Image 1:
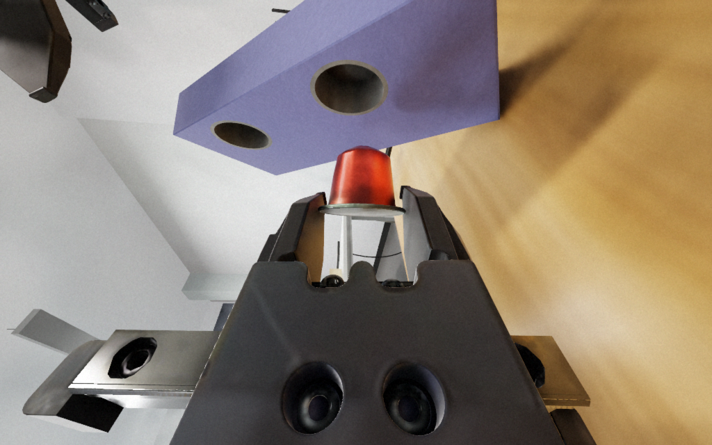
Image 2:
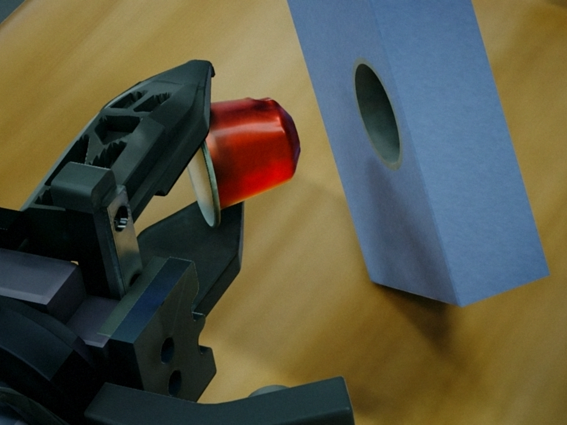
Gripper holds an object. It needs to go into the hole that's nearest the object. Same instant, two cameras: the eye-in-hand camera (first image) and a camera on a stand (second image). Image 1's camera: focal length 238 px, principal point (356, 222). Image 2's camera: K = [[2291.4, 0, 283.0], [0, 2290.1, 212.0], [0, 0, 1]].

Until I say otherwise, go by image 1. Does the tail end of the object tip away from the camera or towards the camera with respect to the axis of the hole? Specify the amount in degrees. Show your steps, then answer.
If it were straight, the object would be seen about 64° from end-on
It's seen about 70° from end-on
Its tail end leans 70 - 64 = 6° away from the camera, so its leading end points towards the camera
=> away, 6°

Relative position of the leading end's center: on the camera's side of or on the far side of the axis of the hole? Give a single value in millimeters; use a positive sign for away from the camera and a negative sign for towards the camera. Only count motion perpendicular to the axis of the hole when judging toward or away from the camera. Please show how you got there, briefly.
Image 1: leading end at (363, 150), hole at (349, 92)
Image 2: leading end at (294, 134), hole at (377, 114)
Let g be the gap along the axis, d the offset away from image 1's camera, and s the offset to the right in image 1
s ≈ 6.4 mm
In image 1 it looks 21.9 mm out along the axis: 0.79 g + 0.62 d - 0.02 s = 21.9
In image 2 it looks -1.7 mm across the axis (down is positive): -0.63 d + 0.78 s = -1.7
Solving: g = 19.5 mm, d = 10.6 mm
=> 10.6

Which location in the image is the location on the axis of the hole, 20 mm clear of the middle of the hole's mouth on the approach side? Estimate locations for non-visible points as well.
(348, 138)

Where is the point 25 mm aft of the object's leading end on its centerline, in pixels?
(361, 207)

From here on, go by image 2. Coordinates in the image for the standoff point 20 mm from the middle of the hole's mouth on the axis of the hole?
(307, 137)

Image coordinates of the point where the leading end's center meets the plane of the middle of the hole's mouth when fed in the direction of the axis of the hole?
(361, 112)

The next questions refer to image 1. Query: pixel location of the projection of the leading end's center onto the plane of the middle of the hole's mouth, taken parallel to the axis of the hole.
(364, 109)

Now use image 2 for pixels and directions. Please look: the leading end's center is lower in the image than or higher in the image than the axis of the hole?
higher
